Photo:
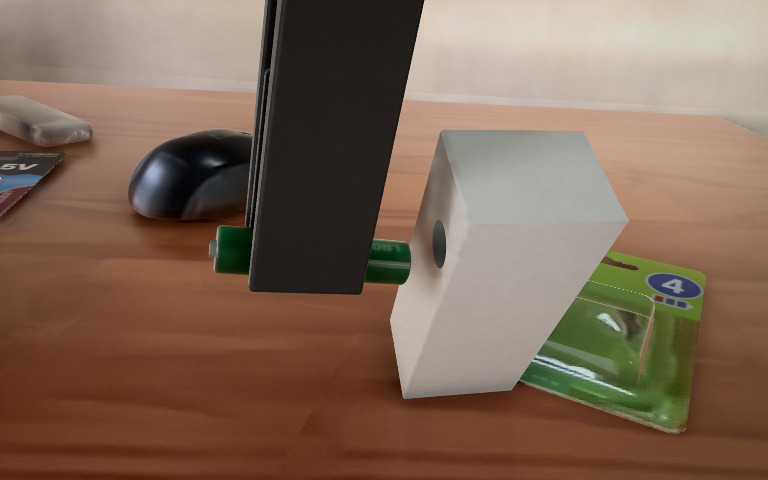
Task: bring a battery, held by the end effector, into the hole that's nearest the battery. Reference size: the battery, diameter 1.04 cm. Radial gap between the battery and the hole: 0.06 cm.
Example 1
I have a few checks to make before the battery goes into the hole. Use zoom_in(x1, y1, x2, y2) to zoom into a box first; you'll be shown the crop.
zoom_in(350, 190, 500, 340)
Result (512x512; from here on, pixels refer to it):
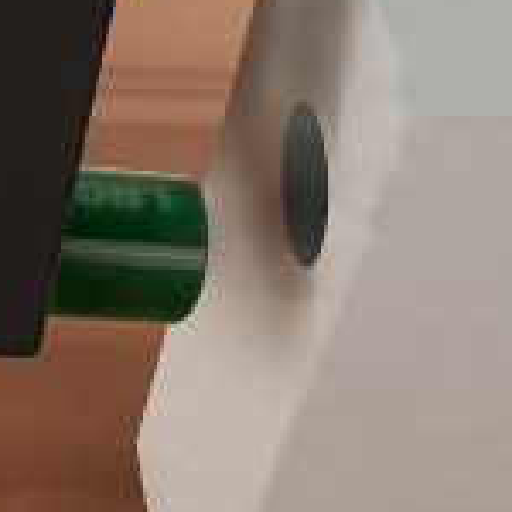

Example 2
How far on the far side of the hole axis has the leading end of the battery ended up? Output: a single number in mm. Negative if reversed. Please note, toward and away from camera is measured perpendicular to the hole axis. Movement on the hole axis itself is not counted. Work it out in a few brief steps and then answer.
Leading end at x=185, y=250, hole at x=303, y=184
Gap along the axis ≈ 8.0 mm
Pushed straight in, it lands at x=295, y=246
Its miss has a component of 10.4 px further from the camera
Scale that way ≈ 3.99 px/mm
Offset = 10.4 / 3.99 = 2.6 mm
=> +2.6

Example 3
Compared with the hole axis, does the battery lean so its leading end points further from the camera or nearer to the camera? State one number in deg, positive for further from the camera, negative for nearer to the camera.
+8
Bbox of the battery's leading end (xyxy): [158, 176, 213, 324]
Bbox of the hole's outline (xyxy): [281, 101, 328, 268]
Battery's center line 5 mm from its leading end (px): x=117, y=245
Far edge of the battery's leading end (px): x=159, y=249
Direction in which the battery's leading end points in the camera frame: [0.94, 0.08, 0.32]
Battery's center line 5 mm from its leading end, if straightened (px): x=114, y=252
